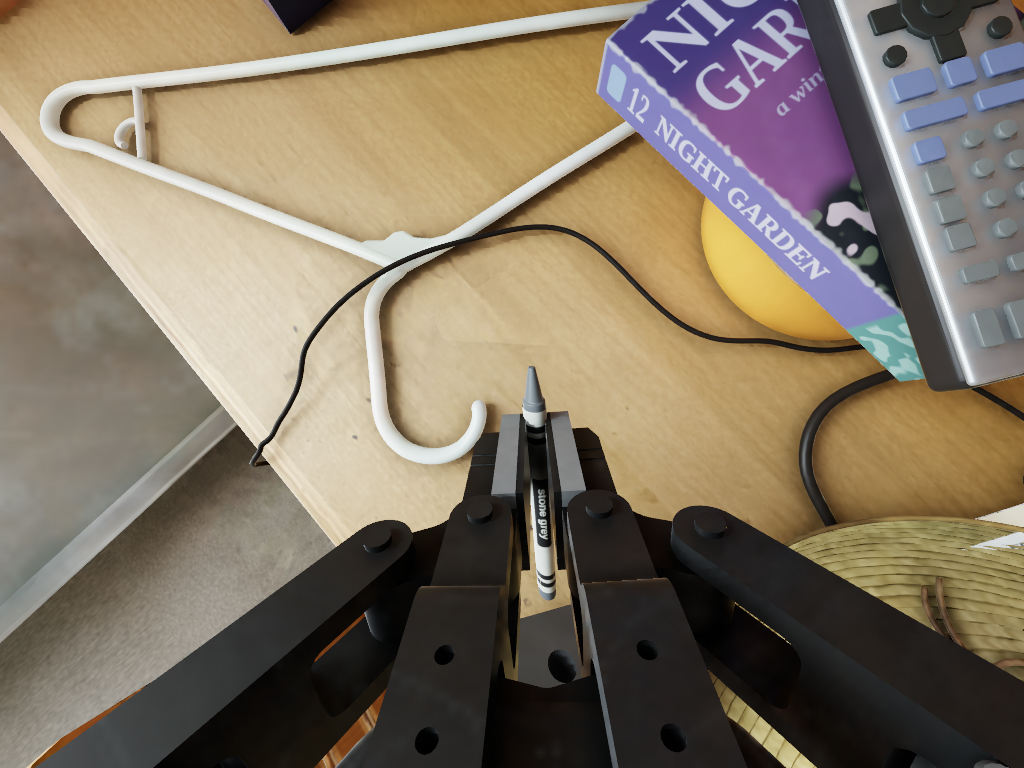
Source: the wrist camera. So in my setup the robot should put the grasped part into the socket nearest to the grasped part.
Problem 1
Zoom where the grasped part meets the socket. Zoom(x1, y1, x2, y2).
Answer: zoom(390, 460, 670, 740)
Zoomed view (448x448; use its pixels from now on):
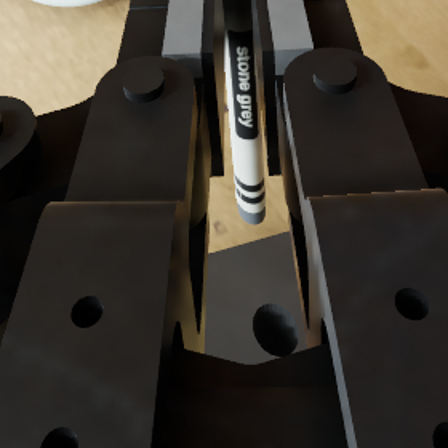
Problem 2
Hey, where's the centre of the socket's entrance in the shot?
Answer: (275, 329)
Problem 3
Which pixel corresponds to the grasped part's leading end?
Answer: (251, 211)
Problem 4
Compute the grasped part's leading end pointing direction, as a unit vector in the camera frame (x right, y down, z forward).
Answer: [0.09, 0.88, 0.47]
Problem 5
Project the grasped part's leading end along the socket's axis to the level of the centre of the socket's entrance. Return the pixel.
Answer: (257, 290)
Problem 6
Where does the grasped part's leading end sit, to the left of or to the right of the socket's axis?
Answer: left
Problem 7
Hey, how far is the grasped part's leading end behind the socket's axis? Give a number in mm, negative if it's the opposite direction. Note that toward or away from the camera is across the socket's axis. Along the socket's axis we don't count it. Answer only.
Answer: 9.3
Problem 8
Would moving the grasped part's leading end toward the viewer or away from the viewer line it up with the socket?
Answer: toward
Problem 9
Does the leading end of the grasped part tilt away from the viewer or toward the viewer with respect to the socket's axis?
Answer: away
